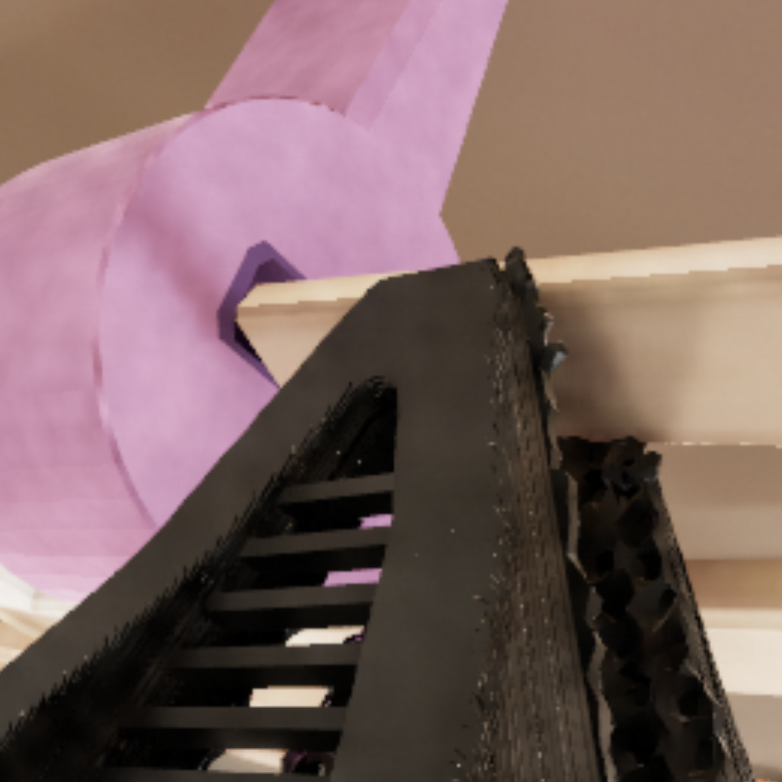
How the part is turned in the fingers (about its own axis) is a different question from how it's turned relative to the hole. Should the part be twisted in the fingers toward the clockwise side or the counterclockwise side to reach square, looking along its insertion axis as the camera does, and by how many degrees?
the counterclockwise side, 16 degrees

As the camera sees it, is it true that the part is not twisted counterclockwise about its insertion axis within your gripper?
Yes

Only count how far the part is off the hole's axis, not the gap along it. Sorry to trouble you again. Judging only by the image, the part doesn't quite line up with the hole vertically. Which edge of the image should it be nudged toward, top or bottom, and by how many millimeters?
Top, 0.7 mm

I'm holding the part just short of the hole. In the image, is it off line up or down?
down

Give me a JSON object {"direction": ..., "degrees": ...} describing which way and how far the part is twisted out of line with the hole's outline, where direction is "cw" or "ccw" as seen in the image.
{"direction": "cw", "degrees": 15}

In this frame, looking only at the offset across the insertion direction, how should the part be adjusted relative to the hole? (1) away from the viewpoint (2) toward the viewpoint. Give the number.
1

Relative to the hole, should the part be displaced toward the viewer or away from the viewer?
Away from the viewer

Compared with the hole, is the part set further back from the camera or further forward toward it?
Further forward

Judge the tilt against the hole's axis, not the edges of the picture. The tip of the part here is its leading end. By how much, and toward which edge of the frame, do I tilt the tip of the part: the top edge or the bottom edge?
4° toward the bottom edge
